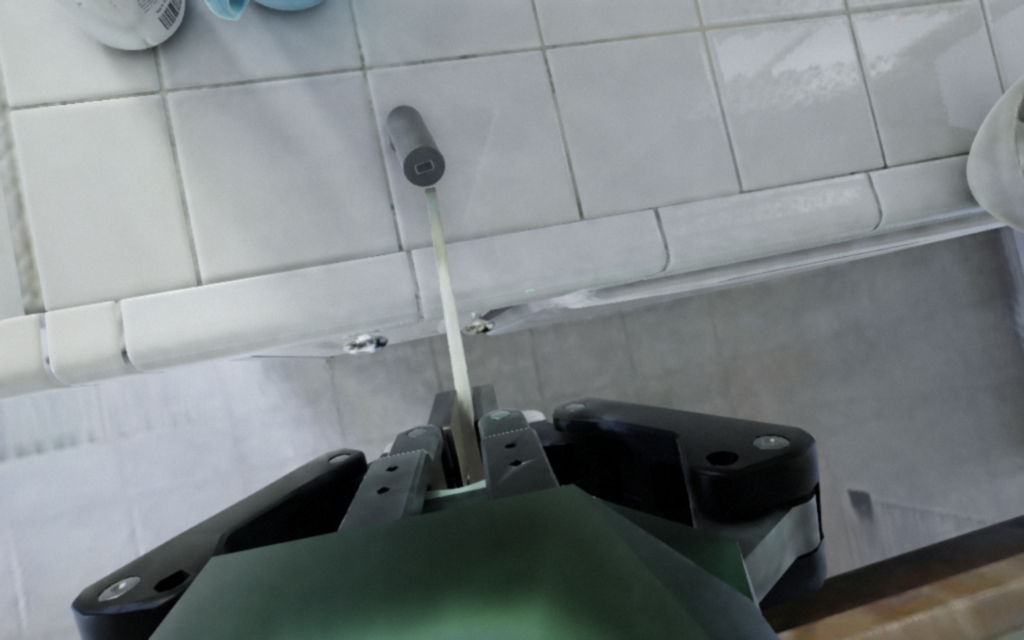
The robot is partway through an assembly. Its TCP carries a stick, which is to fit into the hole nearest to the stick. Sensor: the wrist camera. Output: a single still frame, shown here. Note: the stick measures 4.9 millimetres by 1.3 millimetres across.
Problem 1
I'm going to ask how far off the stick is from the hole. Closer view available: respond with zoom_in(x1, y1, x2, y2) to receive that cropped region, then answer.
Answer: zoom_in(380, 140, 480, 240)
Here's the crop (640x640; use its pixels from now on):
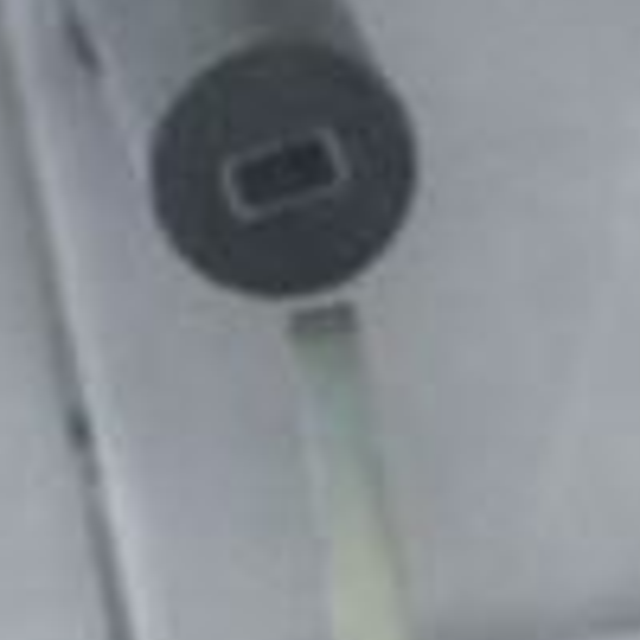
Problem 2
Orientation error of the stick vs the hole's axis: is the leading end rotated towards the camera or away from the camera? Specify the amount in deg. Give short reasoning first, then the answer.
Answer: If it were straight, the stick would be seen about 27° from end-on
It's seen about 33° from end-on
Its tail end leans 33 - 27 = 6° away from the camera, so its leading end points towards the camera
Answer: towards, 6°
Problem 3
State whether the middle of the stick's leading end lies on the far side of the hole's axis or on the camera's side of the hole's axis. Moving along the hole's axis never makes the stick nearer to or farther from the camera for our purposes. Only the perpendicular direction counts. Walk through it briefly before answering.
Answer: Leading end at (321,313), hole at (285,174)
Gap along the axis ≈ 4.5 mm
Pushed straight in, it lands at (310,288)
Its miss has a component of 114.8 px away from the camera
Scale that way ≈ 12.68 px/mm
Offset = 114.8 / 12.68 = 9.1 mm
Answer: far side
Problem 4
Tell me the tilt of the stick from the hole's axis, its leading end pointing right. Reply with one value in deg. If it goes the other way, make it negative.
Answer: 8
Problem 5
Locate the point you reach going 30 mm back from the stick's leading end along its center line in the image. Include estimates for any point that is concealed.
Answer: (361,558)
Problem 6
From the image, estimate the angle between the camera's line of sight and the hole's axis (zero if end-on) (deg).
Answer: 24°
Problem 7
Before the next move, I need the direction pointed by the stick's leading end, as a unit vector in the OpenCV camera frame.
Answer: [-0.19, -0.72, 0.66]
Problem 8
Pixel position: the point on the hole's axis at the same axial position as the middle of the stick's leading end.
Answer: (296,198)
